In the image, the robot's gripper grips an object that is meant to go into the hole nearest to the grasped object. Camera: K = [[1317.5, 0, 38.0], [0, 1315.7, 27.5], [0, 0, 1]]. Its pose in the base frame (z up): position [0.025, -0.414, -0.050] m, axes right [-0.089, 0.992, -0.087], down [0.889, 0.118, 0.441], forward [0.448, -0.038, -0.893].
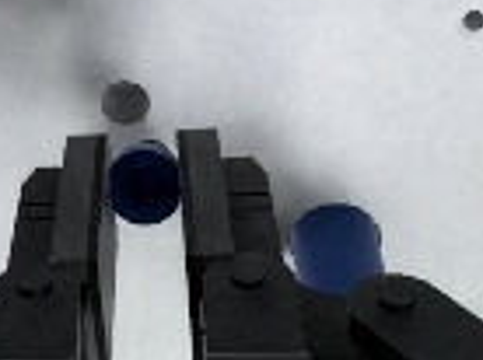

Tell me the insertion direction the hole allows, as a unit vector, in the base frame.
[0.00, 0.00, -1.00]

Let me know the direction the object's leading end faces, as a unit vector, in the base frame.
[0.39, 0.07, -0.92]

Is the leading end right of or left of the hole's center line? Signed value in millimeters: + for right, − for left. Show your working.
Leading end at (150, 161), hole at (124, 103)
Gap along the axis ≈ 5.8 mm
Pushed straight in, it lands at (150, 144)
Its miss has a component of 27.6 px right
Scale that way ≈ 5.44 px/mm
Offset = 27.6 / 5.44 = 5.1 mm
=> +5.1

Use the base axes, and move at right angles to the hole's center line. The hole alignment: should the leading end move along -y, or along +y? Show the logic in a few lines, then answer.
Move right ≈ -5.1 mm, along [-0.09, 1.00, 0.00]
Move farther from the camera ≈ -8.5 mm, along [1.00, 0.09, 0.00]
y: -5.1 × 1.0 + -8.5 × 0.09 = -5.9 mm
=> -y

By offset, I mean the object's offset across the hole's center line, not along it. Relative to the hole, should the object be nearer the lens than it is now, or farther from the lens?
Nearer

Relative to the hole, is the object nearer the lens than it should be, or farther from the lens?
Farther

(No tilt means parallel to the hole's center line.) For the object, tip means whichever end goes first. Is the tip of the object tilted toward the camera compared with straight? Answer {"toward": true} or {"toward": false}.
{"toward": false}

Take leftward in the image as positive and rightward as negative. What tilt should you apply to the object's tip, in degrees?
2°
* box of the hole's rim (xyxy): [100, 82, 149, 124]
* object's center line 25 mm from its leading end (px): (145, 184)
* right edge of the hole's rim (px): (149, 104)
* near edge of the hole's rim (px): (125, 82)
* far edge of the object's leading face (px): (149, 183)
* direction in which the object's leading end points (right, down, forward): [0.12, -0.05, 0.99]
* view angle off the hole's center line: 30°
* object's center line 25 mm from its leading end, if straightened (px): (148, 241)
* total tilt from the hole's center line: 23°
